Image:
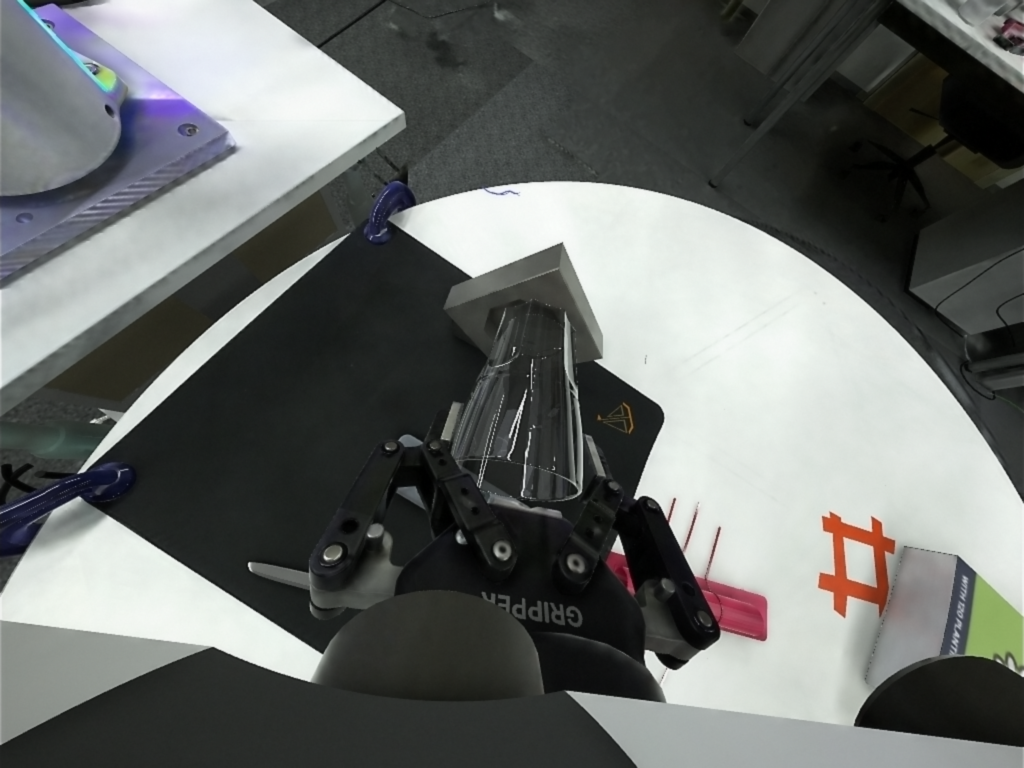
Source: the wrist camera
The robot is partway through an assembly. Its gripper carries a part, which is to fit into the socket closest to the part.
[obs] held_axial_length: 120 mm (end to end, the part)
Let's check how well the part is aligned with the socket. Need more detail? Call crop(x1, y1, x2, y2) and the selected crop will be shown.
crop(430, 240, 710, 520)
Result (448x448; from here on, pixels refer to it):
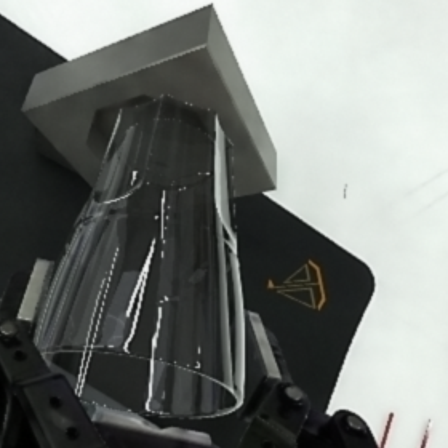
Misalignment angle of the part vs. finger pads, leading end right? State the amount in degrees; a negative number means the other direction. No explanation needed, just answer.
+1
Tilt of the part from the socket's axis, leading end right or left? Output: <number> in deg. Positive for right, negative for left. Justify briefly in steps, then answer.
Leading end at [170, 141]
50 mm back along its center line: [155, 225]
If it were straight, that would be at [156, 226]
The difference has a component of 0.5 px left
At about 2.31 px/mm, that's 0.5 / 2.31 = 0.2 mm
Its back end leans asin(0.2 / 50) = 0° that way
Final answer: 0
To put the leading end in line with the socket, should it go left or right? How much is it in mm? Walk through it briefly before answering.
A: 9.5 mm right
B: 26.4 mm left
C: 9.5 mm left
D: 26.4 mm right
Leading end at [170, 141], socket at [149, 146]
Gap along the axis ≈ 0.6 mm
Pushed straight in, it lands at [170, 140]
Its miss has a component of 19.1 px right
Scale that way ≈ 2.02 px/mm
Offset = 19.1 / 2.02 = 9.5 mm
Final answer: C
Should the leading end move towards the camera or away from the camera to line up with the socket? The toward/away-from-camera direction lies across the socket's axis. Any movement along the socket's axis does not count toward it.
away
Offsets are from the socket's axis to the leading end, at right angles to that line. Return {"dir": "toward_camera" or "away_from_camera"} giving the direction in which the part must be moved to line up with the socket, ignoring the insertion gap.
{"dir": "away_from_camera"}
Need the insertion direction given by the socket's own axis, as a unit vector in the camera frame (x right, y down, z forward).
[0.16, -0.84, 0.53]
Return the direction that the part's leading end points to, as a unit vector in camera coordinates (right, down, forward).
[0.17, -0.83, 0.53]
